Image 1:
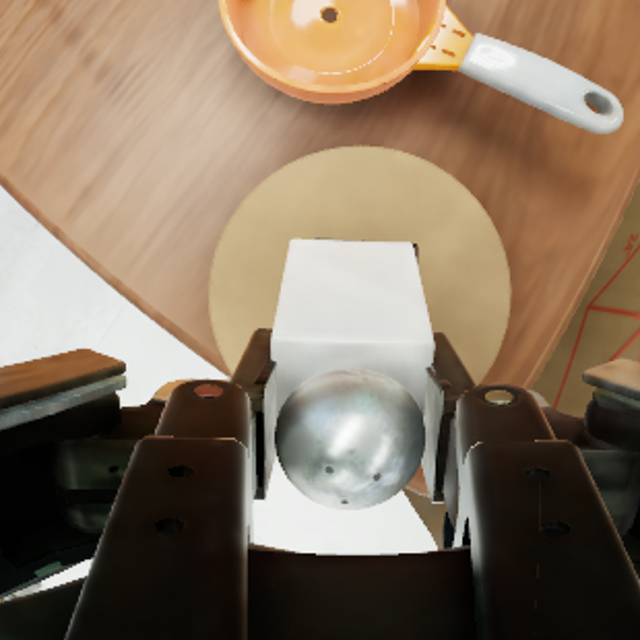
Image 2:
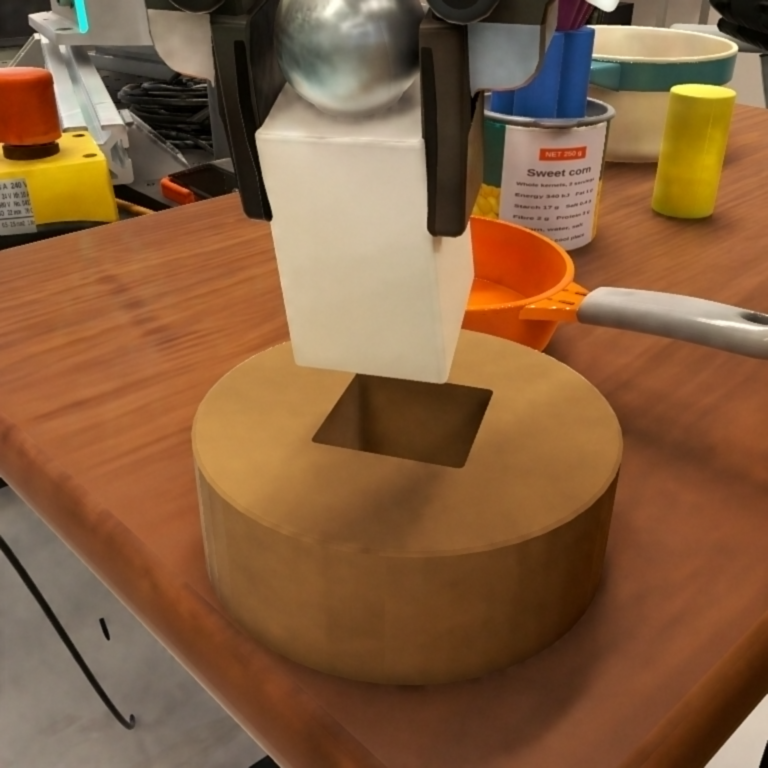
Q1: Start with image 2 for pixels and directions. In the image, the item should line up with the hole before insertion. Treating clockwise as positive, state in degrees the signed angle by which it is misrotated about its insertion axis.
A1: -2°

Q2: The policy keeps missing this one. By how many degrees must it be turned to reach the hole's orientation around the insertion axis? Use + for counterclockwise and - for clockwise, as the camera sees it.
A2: -2°

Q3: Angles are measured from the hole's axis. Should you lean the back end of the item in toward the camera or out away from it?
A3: away

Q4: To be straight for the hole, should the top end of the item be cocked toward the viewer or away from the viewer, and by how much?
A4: Away from the viewer, 20°

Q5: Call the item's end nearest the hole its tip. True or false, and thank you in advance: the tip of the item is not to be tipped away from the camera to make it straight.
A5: True

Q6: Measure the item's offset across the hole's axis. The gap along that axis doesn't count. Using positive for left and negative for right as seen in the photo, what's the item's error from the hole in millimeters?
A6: +5 mm

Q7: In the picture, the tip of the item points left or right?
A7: right

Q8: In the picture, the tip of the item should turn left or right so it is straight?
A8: left

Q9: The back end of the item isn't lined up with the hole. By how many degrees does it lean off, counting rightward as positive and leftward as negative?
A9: -6°
